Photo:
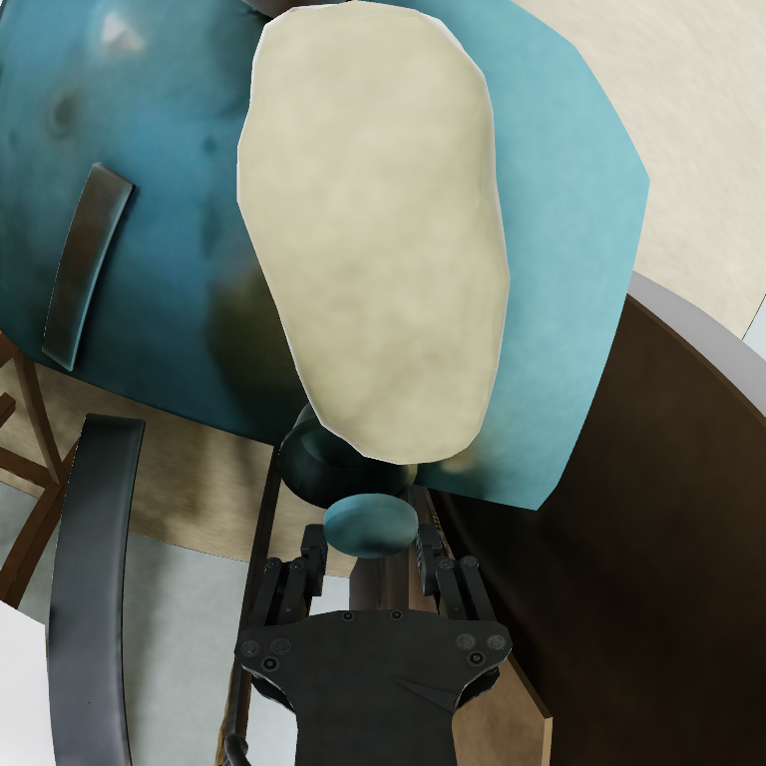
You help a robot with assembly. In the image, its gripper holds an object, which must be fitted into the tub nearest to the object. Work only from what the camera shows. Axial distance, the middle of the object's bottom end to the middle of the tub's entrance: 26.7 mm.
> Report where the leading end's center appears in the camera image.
(370,518)
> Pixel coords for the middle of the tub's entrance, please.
(347,471)
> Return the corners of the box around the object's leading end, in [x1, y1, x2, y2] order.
[325, 490, 415, 541]
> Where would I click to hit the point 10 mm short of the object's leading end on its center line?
(371,536)
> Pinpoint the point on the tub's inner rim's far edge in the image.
(347,508)
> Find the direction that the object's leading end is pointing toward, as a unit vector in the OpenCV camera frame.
[-0.03, -0.58, 0.81]
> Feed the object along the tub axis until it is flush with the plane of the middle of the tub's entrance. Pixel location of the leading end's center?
(370,476)
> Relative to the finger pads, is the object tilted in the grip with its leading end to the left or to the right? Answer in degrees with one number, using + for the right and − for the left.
0
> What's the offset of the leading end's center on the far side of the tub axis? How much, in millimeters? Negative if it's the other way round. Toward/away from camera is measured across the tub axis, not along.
4.1
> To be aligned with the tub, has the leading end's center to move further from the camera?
No
